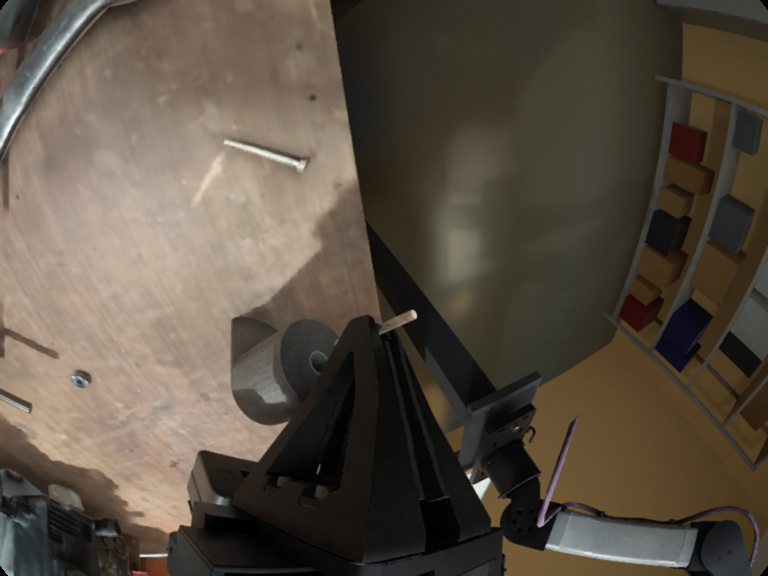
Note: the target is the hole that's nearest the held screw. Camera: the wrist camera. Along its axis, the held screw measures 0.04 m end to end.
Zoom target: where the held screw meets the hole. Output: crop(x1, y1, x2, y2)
crop(270, 320, 370, 420)
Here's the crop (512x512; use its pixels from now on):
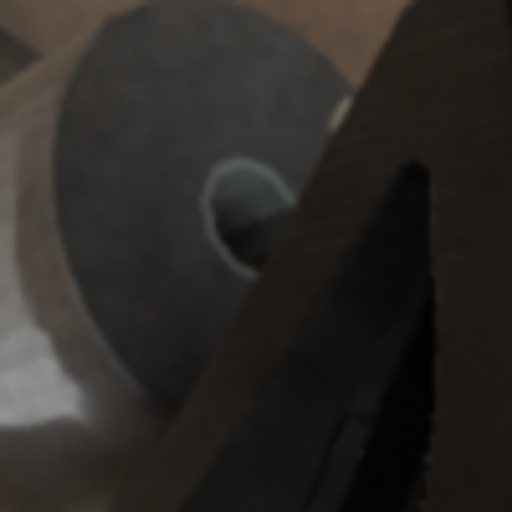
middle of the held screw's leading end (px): (361, 137)
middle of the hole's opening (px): (254, 220)
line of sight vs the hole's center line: 44.5 degrees
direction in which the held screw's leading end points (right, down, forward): [-0.70, 0.39, 0.60]
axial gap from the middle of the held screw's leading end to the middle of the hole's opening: 17 mm
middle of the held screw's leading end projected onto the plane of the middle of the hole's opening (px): (229, 199)
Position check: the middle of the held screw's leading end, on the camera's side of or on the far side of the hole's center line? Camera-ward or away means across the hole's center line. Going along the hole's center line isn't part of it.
camera's side
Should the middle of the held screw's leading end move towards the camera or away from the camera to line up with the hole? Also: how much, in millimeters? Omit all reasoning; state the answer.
2 mm away
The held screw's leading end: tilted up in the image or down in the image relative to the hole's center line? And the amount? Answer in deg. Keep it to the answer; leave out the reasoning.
1.2 degrees up
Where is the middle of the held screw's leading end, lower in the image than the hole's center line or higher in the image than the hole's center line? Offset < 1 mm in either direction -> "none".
higher
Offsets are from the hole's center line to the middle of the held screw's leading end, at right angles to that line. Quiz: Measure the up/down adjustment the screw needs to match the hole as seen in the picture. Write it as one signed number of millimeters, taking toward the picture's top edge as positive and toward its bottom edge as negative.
-3 mm
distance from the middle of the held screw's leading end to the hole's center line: 3 mm
